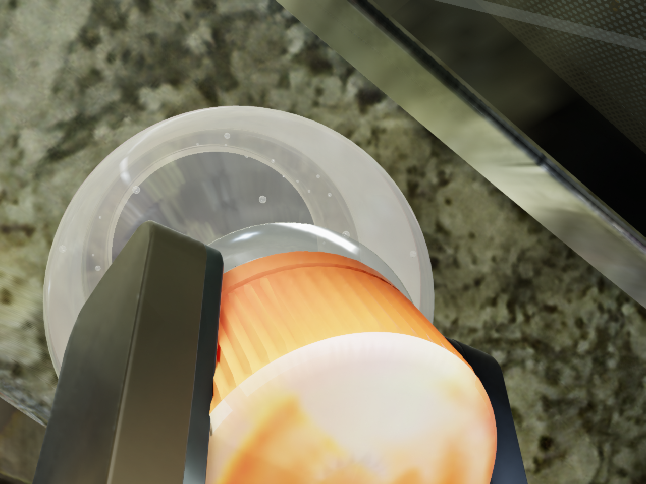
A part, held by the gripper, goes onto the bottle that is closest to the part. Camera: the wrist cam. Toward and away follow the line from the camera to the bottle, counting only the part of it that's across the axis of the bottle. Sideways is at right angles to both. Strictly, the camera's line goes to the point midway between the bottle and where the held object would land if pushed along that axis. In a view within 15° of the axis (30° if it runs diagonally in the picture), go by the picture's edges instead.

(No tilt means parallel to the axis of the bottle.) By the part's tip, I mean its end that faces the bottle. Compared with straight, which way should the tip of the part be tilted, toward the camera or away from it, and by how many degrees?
Away from the camera, 18.8°
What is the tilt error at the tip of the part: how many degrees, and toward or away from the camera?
18.8° toward the camera
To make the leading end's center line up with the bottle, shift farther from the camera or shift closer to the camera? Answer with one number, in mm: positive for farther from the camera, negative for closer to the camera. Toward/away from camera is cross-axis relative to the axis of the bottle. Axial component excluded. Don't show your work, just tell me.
1
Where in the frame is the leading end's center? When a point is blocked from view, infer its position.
(289, 387)
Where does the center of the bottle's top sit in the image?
(287, 368)
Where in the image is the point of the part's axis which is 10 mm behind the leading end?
(321, 446)
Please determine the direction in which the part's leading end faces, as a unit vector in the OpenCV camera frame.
[-0.32, -0.35, 0.88]
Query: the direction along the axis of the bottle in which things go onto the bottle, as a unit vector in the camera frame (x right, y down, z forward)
[-0.19, -0.07, 0.98]
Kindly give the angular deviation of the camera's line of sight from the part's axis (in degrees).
36.0 degrees
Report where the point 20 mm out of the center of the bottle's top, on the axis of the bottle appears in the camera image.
(320, 424)
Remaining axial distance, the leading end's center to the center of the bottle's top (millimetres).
9 mm
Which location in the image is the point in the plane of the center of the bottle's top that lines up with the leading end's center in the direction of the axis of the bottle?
(278, 367)
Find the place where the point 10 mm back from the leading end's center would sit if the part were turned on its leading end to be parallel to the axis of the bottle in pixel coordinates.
(305, 417)
